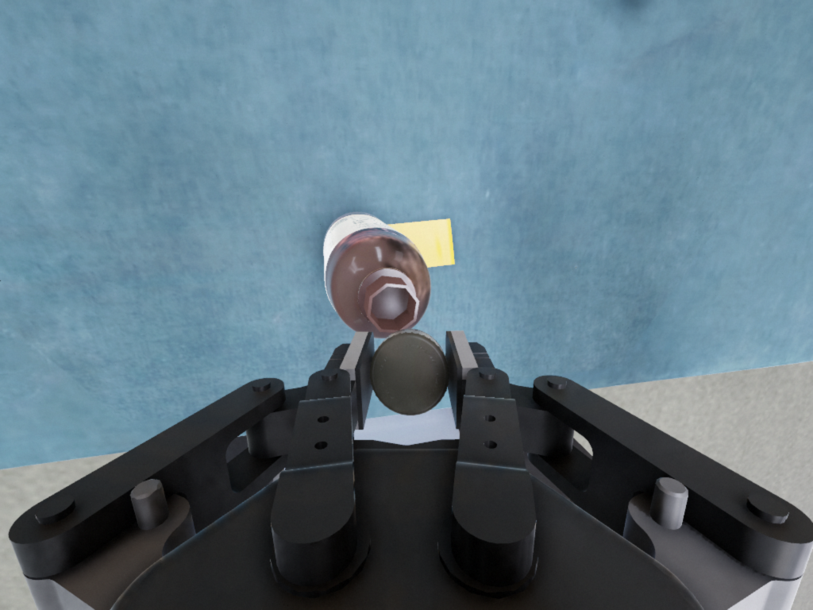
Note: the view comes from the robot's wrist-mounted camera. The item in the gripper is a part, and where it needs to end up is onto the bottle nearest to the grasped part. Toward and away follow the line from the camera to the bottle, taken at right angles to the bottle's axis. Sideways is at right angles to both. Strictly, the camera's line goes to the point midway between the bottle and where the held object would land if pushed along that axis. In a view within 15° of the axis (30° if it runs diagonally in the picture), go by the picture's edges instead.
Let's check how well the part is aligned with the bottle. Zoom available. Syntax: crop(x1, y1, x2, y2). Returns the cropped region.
crop(280, 240, 470, 430)
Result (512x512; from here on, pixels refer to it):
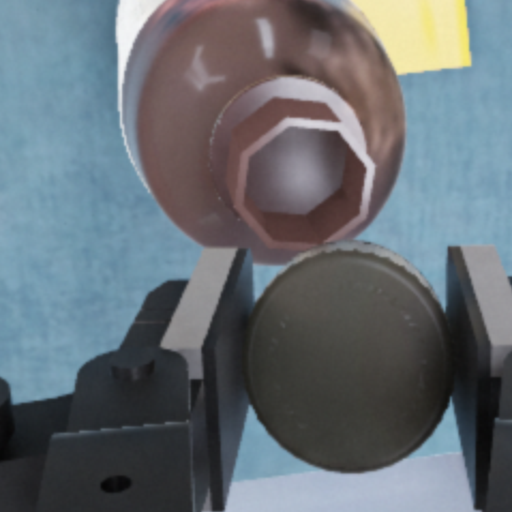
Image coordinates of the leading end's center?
(350, 340)
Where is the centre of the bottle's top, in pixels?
(305, 186)
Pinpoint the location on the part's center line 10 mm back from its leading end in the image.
(349, 351)
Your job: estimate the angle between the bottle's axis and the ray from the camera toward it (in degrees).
20°
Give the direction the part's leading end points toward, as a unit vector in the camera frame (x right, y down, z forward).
[0.03, 0.01, 1.00]
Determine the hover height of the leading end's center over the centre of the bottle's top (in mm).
28 mm
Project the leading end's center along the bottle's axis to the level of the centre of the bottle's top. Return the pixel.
(316, 272)
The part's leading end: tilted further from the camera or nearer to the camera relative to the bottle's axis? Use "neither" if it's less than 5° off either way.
further
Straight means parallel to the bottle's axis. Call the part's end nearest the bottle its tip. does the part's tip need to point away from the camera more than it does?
no
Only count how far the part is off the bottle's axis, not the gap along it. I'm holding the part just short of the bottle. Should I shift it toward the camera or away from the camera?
I should shift it toward the camera.
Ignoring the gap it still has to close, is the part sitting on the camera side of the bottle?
No
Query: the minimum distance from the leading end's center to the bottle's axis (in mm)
16 mm
